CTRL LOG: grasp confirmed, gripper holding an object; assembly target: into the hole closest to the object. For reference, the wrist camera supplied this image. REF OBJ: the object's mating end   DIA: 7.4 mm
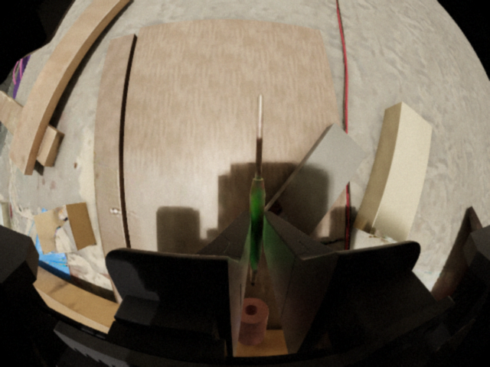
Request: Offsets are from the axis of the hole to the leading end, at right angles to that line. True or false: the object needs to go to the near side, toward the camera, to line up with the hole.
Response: False
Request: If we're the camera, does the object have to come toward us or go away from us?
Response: away from us
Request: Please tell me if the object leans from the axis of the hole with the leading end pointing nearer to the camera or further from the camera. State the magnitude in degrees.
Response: nearer, 1 deg
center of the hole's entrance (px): [251, 310]
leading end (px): [253, 284]
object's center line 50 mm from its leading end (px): [256, 216]
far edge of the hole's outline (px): [251, 305]
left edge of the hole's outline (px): [244, 309]
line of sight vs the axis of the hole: 37 deg
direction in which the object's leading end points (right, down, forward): [-0.02, 0.96, 0.27]
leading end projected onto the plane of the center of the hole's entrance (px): [251, 312]
